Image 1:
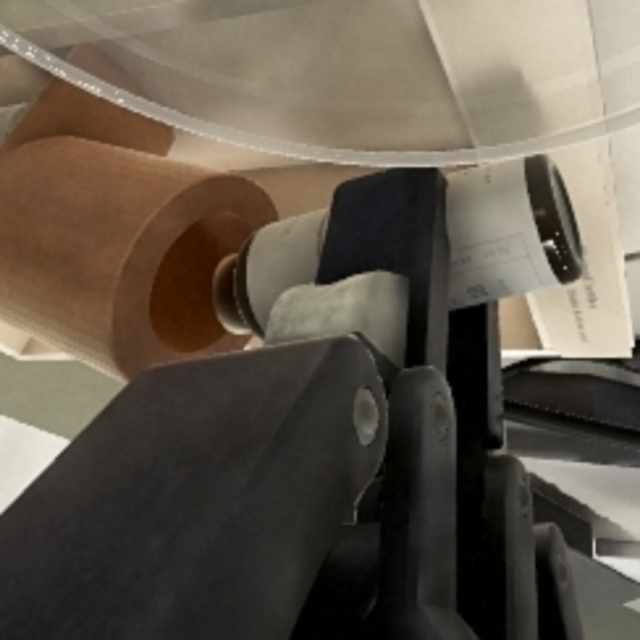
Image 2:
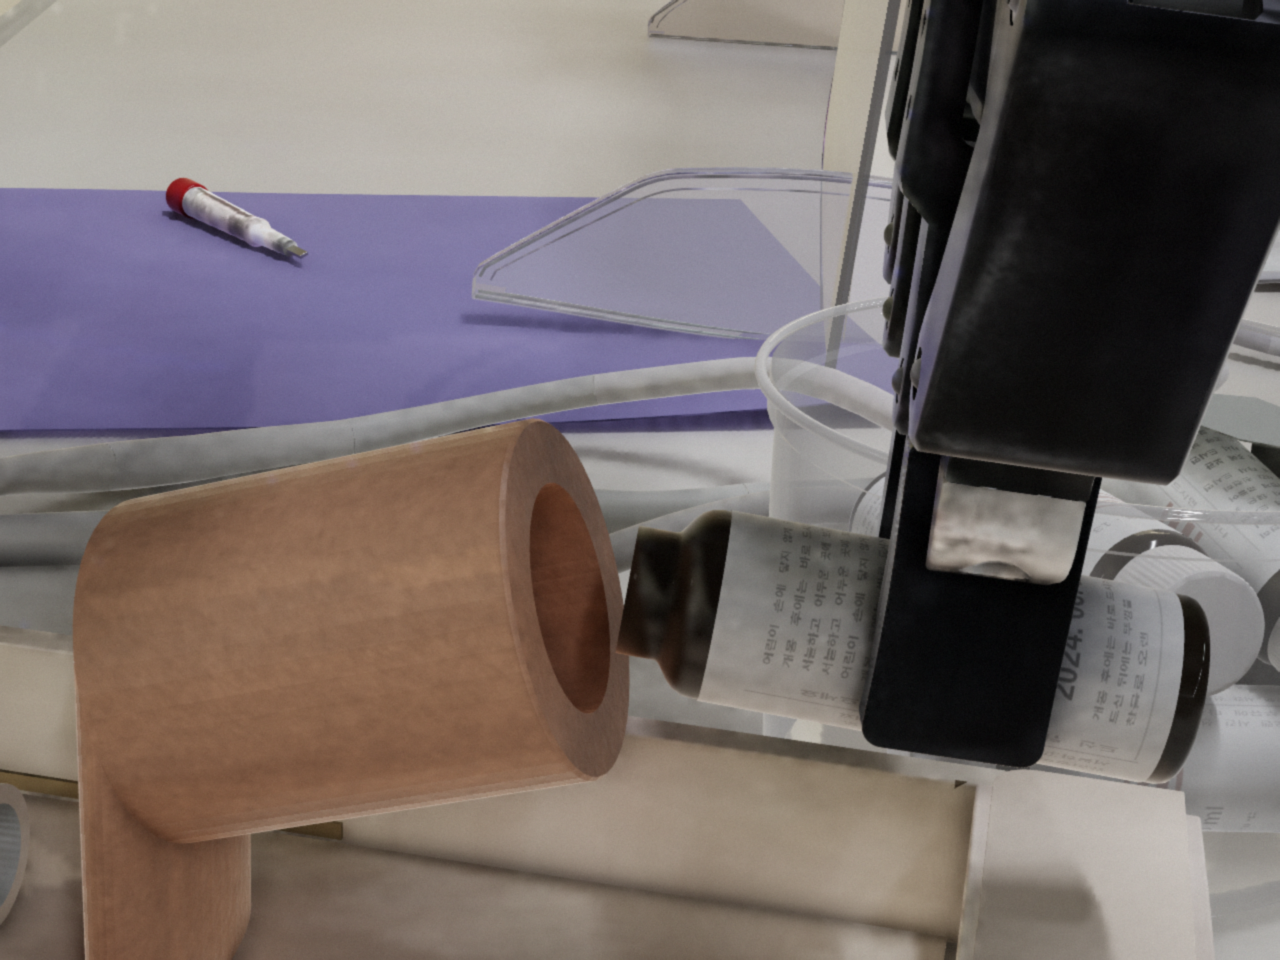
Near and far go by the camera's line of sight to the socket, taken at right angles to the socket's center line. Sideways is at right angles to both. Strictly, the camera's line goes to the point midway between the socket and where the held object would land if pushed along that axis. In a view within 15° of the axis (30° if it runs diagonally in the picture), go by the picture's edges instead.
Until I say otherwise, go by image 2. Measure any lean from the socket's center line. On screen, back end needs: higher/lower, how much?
Higher, 20.5°
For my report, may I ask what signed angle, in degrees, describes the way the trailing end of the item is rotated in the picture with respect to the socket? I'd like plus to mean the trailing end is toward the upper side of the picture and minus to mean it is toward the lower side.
-20.5°
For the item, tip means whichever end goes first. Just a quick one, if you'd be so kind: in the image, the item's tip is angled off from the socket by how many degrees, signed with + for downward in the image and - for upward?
-20.5°
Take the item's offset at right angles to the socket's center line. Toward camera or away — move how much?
1.1 mm away from the camera.
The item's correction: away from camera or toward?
Away from the camera.
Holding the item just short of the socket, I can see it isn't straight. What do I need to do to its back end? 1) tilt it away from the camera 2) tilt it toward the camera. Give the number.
2
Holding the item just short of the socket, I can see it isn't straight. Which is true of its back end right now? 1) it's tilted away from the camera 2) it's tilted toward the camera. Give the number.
1
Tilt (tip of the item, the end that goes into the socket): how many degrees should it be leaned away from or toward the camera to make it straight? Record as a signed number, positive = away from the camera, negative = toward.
16.0°
